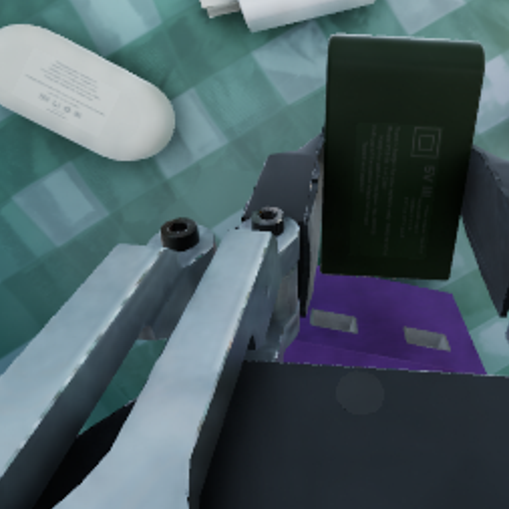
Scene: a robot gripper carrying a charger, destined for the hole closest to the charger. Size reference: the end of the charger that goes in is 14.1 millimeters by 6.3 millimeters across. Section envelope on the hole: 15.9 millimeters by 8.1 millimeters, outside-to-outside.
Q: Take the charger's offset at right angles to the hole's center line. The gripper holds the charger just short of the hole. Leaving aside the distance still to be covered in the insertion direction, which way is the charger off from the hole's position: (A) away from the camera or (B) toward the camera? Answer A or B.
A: A

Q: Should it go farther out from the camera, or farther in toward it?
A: Farther in toward the camera, 2 mm.

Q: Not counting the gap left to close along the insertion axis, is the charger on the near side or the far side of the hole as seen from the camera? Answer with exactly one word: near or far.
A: far

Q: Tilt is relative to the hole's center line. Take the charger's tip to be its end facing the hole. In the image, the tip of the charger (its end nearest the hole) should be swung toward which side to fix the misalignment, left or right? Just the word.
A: left

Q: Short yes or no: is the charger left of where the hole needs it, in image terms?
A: No
